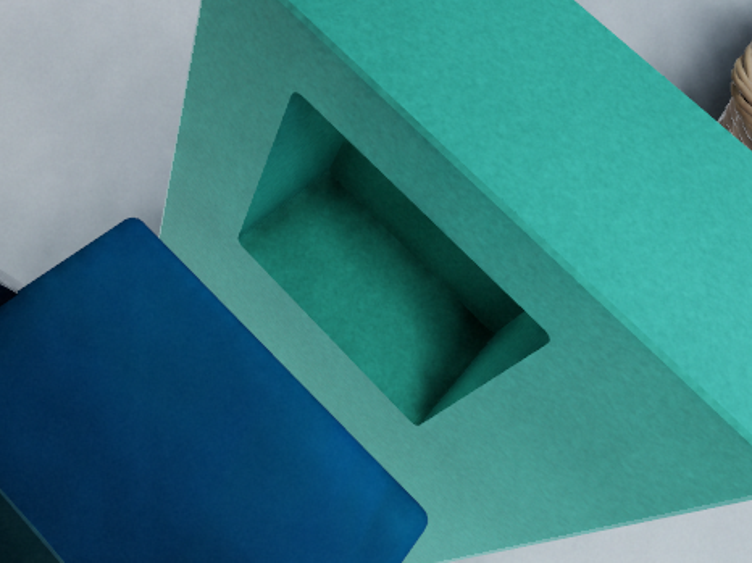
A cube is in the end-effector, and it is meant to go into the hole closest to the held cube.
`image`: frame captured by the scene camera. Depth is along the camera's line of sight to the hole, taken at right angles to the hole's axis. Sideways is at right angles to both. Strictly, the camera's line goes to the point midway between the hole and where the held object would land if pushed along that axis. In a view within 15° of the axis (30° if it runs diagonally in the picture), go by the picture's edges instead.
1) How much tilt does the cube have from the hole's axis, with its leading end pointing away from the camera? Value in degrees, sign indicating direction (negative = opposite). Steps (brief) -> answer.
If it were straight, the cube would be seen about 74° from end-on
It's seen about 73° from end-on
Its back end leans 74 - 73 = 1° toward the camera, so its leading end points away from the camera
So: 1
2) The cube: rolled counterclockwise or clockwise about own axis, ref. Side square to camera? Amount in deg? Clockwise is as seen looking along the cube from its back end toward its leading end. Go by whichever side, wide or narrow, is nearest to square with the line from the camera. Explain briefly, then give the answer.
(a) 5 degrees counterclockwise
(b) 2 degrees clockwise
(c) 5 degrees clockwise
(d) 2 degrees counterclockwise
Across its leading end, its midline runs from (127, 291) to (368, 545)
Square to the camera, that would run from (128, 285) to (363, 546)
So it's rolled about 5° counterclockwise
So: a
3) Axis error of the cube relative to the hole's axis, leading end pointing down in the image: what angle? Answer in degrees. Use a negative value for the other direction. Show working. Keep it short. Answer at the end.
Leading end at (242, 412)
20 mm back along its center line: (127, 525)
If it were straight, that would be at (126, 523)
The difference has a component of 2.0 px down in the image
At about 8.0 px/mm, that's 2.0 / 8.0 = 0.2 mm
Its back end leans asin(0.2 / 20) = 1° that way, so its leading end points up in the image
So: -1
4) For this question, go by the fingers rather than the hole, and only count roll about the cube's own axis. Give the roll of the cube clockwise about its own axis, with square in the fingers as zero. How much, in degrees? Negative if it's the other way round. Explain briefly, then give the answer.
Across its leading end, its midline runs from (127, 291) to (368, 545)
Square in the fingers, that would run from (127, 291) to (368, 545)
So it's rolled about 0°
So: 0
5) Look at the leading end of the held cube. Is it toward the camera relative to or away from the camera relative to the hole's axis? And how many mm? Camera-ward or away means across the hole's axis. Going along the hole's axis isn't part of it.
5.4 mm toward
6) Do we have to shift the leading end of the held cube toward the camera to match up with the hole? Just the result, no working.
no
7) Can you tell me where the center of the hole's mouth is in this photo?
(363, 280)
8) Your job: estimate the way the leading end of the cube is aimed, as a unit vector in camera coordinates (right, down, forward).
[0.62, -0.51, 0.59]
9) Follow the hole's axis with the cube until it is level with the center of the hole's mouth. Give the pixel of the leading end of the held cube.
(383, 278)
